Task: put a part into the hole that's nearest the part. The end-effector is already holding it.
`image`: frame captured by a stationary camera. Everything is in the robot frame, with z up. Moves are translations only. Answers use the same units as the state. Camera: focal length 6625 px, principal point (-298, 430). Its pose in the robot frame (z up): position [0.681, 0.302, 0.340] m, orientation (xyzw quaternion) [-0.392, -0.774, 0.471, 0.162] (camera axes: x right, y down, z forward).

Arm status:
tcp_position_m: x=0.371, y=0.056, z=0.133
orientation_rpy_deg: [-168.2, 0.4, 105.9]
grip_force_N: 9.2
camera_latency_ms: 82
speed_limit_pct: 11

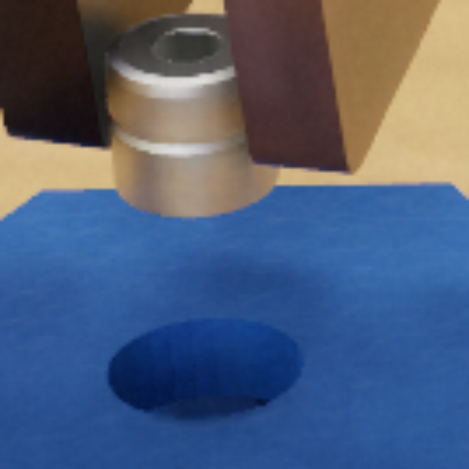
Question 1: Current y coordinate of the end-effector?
0.056 m
